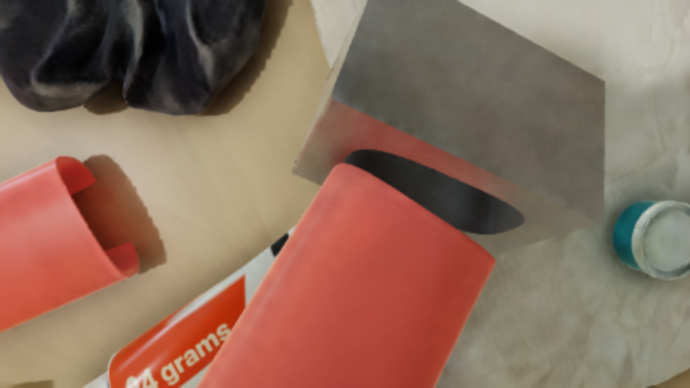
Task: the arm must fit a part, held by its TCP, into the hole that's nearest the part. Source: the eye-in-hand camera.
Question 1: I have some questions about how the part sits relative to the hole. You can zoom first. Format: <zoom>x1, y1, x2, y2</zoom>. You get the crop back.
<zoom>210, 38, 560, 388</zoom>
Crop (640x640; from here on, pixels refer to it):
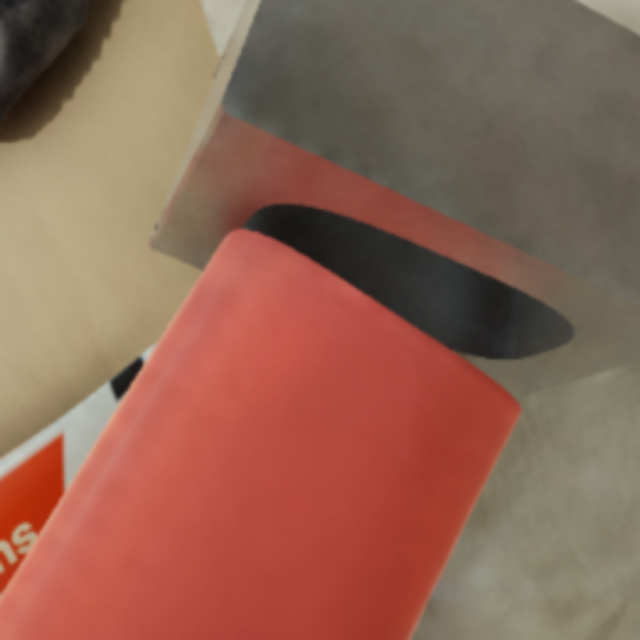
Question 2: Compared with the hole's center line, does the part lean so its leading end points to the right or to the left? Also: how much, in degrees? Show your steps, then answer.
Leading end at (368, 327)
30 mm back along its center line: (246, 547)
If it were straight, that would be at (309, 575)
The difference has a component of 68.5 px to the left
At about 9.26 px/mm, that's 68.5 / 9.26 = 7.4 mm
Its back end leans asin(7.4 / 30) = 14° that way, so its leading end points to the right
Answer: Right, 14°
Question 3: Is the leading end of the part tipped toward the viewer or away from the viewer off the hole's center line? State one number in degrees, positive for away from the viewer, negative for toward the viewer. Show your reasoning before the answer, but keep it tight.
If it were straight, the part would be seen about 66° from end-on
It's seen about 68° from end-on
Its back end leans 68 - 66 = 2° away from the viewer, so its leading end points toward the viewer
Answer: -2
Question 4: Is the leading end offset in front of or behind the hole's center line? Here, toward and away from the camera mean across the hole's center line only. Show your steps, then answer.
Leading end at (368, 327), hole at (403, 288)
Gap along the axis ≈ 5.5 mm
Pushed straight in, it lands at (377, 289)
Its miss has a component of 6.5 px away from the viewer
Scale that way ≈ 3.67 px/mm
Offset = 6.5 / 3.67 = 1.8 mm
Answer: Behind
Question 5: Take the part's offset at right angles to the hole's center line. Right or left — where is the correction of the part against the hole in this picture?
Right
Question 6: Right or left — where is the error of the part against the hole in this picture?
Left
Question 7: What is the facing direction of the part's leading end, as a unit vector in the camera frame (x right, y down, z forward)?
[0.51, -0.79, 0.34]
